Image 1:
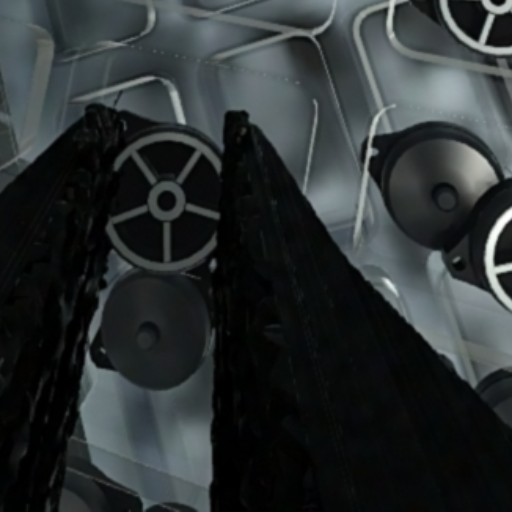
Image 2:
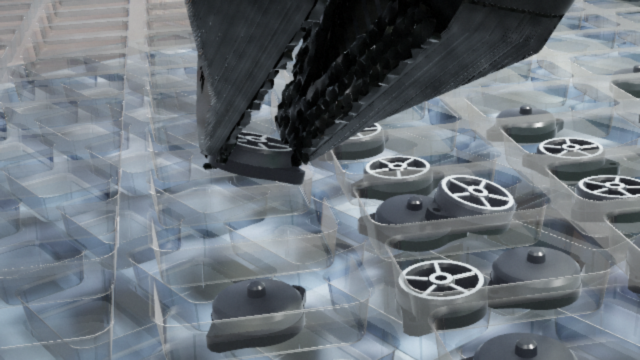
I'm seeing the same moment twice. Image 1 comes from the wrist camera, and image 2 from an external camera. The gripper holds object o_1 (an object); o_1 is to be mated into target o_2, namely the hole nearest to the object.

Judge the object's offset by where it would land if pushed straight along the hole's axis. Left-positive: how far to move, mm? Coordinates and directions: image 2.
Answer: 2.8 mm
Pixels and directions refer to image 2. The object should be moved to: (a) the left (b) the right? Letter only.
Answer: a
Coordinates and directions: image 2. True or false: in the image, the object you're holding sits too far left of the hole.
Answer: False
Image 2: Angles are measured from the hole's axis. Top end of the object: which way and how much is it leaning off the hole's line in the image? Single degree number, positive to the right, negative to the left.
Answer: 14.7°
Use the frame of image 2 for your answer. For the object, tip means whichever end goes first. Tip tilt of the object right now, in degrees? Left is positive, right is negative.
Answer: +14.7°
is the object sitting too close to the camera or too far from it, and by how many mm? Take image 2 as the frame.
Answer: too close to the camera, 4.2 mm
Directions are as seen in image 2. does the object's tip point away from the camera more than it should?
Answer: no
